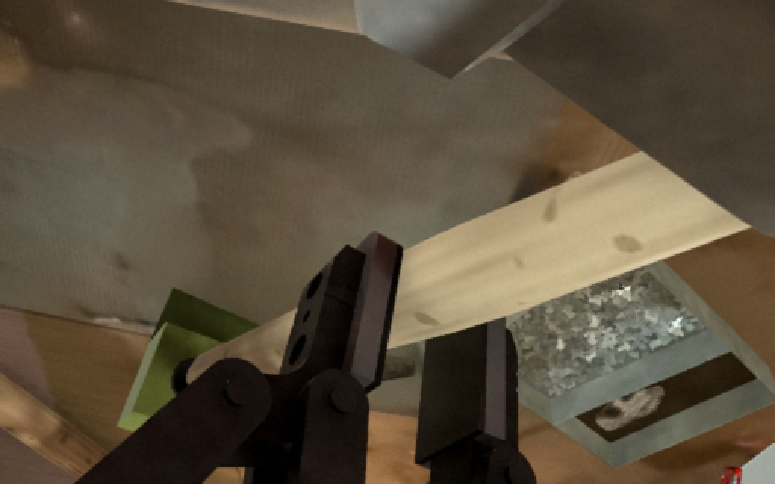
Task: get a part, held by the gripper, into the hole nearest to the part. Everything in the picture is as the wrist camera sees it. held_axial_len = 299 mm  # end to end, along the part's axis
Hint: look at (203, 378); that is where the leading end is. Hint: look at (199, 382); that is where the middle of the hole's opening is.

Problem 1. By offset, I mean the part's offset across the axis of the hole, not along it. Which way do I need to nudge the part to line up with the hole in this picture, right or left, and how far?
Left, 1 mm
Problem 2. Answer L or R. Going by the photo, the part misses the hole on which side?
R
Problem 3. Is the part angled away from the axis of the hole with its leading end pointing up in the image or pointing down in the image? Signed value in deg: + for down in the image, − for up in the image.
-7
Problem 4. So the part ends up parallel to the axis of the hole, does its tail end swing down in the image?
no
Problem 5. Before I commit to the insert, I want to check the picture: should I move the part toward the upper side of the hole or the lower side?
Move it toward the lower side in the picture.
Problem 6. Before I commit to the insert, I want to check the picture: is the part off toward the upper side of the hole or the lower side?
It's off toward the upper side in the picture.
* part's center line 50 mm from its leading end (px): (235, 365)
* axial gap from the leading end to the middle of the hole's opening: 2 mm
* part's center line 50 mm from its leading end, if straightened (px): (237, 351)
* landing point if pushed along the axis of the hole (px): (202, 379)
